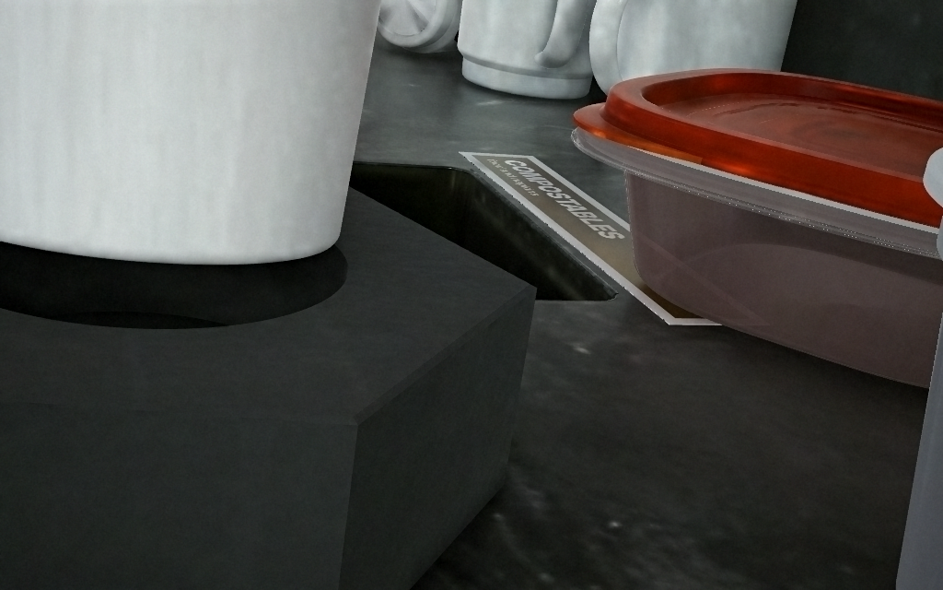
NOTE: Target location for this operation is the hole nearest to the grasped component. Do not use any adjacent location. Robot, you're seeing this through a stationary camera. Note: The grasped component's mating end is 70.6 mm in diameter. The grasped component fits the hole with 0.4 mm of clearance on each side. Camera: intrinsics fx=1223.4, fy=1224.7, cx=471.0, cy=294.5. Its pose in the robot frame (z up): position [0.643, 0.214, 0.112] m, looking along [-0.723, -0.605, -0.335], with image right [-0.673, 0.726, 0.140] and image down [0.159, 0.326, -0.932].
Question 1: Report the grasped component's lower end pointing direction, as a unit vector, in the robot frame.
[0.09, 0.10, -0.99]
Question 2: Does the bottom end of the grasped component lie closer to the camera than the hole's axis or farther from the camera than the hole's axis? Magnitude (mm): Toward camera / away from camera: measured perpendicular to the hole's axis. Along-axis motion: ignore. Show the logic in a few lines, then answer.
Lower end at (140, 223), hole at (140, 248)
Gap along the axis ≈ 4.6 mm
Pushed straight in, it lands at (139, 249)
Its miss has a component of 0.8 px closer to the camera
Scale that way ≈ 1.9 px/mm
Offset = 0.8 / 1.9 = 0.4 mm
Answer: closer, 0.4 mm
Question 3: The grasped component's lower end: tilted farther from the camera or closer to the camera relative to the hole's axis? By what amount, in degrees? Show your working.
If it were straight, the grasped component would be seen about 72° from end-on
It's seen about 80° from end-on
Its upper end leans 80 - 72 = 8° farther from the camera, so its lower end points closer to the camera
Answer: closer, 8°
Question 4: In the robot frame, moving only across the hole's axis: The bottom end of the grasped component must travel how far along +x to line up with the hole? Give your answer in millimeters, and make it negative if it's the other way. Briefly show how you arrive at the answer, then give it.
Move right ≈ 0.2 mm, along [-0.83, 0.56, 0.00]
Move farther from the camera ≈ 0.4 mm, along [-0.56, -0.83, 0.00]
x: 0.2 × -0.83 + 0.4 × -0.56 = -0.4 mm
Answer: -0.4
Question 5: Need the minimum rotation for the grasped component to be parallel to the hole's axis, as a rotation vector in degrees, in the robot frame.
[-6, 5, 0]
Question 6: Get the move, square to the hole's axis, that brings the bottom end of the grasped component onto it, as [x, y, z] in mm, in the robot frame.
[-0.4, -0.2, 0.0]
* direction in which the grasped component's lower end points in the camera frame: [-0.13, 0.97, 0.20]
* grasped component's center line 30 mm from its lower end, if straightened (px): (149, 47)
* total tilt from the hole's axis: 8°
